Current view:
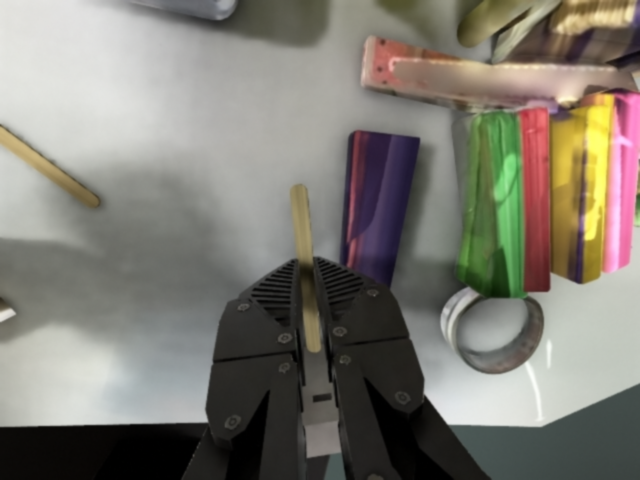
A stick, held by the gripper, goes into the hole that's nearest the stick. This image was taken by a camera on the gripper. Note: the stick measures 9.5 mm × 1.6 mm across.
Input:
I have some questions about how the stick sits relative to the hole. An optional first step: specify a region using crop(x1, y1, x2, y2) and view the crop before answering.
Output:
crop(250, 280, 390, 420)
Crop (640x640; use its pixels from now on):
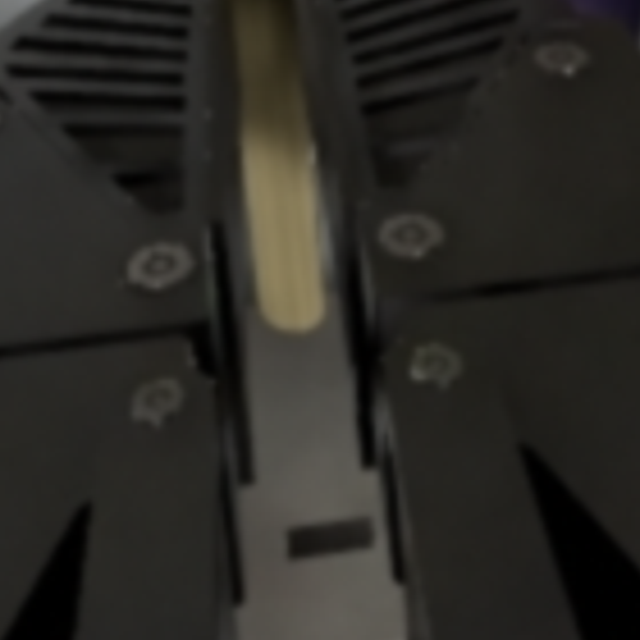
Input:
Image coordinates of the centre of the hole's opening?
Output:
(330,537)
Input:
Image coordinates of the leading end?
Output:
(294,327)
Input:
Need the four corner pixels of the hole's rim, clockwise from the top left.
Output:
(285,528), (371,516), (376,547), (288,560)
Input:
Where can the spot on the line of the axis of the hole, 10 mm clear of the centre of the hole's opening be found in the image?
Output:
(324,486)
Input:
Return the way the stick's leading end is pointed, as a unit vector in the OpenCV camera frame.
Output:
[0.07, 0.95, 0.31]
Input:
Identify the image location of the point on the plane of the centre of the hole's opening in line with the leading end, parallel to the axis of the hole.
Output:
(313,491)
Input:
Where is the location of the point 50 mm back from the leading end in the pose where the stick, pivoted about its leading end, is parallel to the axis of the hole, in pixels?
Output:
(258,22)
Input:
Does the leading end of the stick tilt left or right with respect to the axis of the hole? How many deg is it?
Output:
left, 1 degree
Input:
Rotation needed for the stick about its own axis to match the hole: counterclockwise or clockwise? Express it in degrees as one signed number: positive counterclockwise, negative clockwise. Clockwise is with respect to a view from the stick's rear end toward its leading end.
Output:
14
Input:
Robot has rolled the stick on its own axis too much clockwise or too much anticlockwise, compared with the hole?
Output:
clockwise
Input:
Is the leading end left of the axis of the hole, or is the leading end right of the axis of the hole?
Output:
left
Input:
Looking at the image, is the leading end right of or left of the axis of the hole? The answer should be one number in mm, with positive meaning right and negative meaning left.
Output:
-2
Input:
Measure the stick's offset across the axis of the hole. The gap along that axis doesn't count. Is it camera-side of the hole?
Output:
No.
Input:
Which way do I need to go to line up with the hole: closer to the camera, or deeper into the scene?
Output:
Closer to the camera.
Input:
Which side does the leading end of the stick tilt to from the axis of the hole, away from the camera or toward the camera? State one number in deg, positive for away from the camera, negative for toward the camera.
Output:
1
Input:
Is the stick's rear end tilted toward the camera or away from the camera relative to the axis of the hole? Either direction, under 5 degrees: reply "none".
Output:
none
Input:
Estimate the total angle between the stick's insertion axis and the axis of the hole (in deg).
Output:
1 degree
